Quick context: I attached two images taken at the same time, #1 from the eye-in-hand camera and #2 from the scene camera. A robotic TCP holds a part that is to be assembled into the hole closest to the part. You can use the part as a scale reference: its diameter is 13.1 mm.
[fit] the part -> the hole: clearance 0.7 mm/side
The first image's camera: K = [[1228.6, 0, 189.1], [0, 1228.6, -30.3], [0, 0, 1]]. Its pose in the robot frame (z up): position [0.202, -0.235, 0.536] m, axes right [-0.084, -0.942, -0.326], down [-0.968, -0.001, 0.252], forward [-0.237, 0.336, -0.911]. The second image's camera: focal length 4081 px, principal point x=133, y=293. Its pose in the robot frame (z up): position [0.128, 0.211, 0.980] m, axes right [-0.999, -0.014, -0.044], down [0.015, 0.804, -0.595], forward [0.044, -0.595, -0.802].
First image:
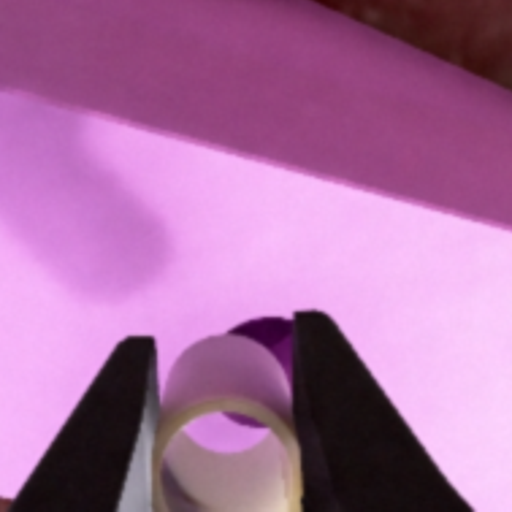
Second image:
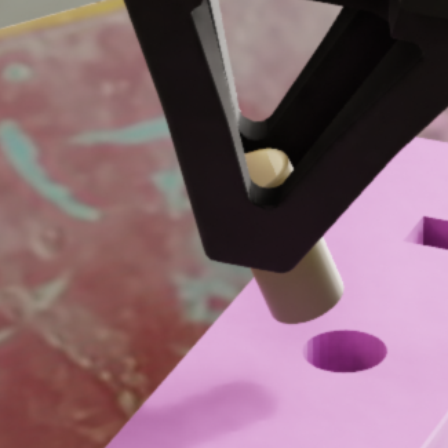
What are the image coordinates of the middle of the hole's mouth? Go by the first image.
x=267, y=373
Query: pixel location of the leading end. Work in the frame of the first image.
x=226, y=398
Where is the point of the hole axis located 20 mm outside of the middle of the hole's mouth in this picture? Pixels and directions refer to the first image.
x=296, y=483
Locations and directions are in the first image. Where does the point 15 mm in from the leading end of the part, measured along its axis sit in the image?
x=226, y=439
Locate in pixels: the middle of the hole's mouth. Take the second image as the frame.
x=344, y=351
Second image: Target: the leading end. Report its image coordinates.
x=307, y=299
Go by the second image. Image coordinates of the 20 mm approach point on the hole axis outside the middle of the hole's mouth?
x=344, y=248
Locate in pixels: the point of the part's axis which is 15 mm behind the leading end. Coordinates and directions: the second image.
x=276, y=229
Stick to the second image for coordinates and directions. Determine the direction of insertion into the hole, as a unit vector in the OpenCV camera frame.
[0.03, 0.87, 0.49]
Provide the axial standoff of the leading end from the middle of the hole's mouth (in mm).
13 mm
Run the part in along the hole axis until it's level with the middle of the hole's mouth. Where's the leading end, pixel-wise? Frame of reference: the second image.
x=308, y=368
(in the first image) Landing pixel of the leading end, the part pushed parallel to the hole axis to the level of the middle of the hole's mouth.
x=212, y=330
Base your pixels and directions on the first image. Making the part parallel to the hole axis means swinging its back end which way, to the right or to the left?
Right
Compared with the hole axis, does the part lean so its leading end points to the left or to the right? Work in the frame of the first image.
Right
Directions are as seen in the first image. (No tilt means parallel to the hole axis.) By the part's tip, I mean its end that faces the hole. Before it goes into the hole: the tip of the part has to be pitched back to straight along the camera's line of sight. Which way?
Toward the lens
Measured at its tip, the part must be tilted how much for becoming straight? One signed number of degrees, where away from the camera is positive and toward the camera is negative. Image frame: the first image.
-20°
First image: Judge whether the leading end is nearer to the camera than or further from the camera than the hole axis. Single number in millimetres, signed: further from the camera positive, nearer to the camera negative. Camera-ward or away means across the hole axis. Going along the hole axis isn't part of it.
-7
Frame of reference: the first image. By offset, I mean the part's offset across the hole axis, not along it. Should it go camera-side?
No.
